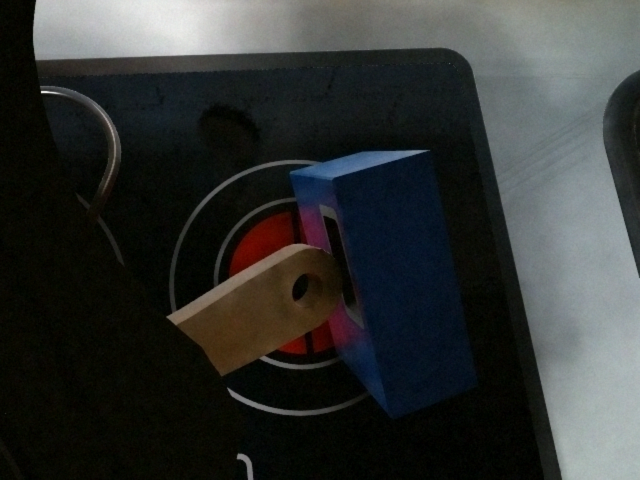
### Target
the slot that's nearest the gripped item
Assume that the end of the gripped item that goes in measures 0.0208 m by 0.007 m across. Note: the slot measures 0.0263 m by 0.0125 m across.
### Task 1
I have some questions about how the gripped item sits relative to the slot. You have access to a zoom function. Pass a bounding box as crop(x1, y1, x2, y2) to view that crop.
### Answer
crop(140, 100, 390, 350)
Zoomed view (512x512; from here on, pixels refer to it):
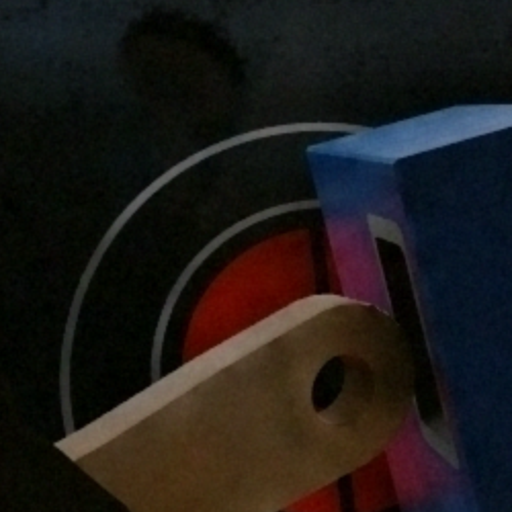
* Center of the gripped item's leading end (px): (397, 346)
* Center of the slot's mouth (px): (412, 339)
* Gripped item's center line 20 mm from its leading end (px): (264, 419)
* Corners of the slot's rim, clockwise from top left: (373, 235), (401, 246), (452, 447), (421, 421)
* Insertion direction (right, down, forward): [0.93, -0.29, 0.21]
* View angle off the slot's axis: 76.5°
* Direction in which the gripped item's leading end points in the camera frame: [0.78, -0.40, 0.48]
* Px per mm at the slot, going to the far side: 1.8
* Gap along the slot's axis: 3 mm
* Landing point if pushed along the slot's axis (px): (417, 340)
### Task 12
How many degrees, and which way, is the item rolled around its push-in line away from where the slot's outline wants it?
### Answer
6.1° clockwise.
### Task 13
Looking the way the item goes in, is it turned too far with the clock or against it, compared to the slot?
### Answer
With it
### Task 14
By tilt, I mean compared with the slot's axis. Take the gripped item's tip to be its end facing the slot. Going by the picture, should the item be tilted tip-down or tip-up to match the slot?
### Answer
tip-down
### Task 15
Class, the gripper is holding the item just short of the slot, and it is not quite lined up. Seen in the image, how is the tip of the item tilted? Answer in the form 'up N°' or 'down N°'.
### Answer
up 9.5°
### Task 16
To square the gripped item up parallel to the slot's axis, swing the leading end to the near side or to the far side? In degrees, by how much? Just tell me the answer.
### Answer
16.3° to the near side
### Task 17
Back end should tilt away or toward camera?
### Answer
away
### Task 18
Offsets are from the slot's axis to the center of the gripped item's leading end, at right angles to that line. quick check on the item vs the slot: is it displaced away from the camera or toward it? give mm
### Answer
toward the camera, 3 mm
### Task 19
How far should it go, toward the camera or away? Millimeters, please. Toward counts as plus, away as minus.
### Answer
-3 mm
